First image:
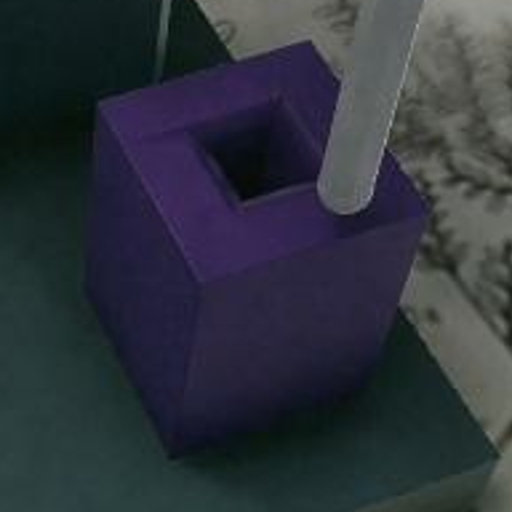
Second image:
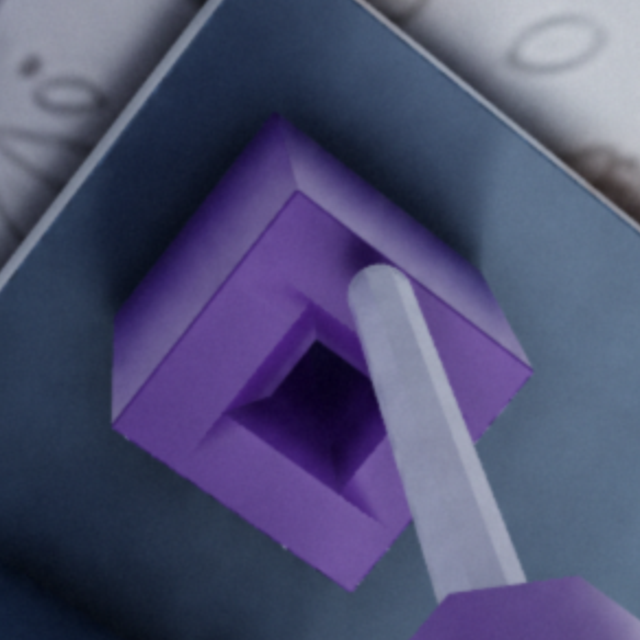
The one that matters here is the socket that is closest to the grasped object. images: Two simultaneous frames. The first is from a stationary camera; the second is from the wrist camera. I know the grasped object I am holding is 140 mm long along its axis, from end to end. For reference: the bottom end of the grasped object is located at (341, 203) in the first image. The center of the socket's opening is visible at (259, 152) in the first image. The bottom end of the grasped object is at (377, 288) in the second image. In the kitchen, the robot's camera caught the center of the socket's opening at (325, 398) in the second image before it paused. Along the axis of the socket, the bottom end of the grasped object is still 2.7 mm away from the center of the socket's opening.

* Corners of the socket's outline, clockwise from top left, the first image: (187, 129), (282, 101), (333, 176), (235, 207)
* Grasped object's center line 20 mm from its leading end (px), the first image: (377, 61)
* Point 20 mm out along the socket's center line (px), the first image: (287, 14)
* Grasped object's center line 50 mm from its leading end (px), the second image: (447, 493)
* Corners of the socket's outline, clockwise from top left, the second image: (313, 309), (416, 386), (336, 485), (232, 410)
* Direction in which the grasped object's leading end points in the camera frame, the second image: [-0.19, -0.39, 0.90]
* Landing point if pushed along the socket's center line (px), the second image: (374, 280)
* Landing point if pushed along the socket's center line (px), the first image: (336, 220)

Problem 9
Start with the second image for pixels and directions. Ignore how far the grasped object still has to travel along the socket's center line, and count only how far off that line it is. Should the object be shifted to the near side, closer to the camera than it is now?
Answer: No

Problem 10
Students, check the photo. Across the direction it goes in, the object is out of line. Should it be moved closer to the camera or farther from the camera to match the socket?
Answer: Farther

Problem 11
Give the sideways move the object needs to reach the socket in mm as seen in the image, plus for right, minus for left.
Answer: -7 mm

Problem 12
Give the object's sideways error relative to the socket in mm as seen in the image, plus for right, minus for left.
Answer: +7 mm

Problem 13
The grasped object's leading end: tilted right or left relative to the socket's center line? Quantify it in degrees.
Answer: Right, 0.3°

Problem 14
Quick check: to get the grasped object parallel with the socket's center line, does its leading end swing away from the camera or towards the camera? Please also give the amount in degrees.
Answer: Away, 0.7°
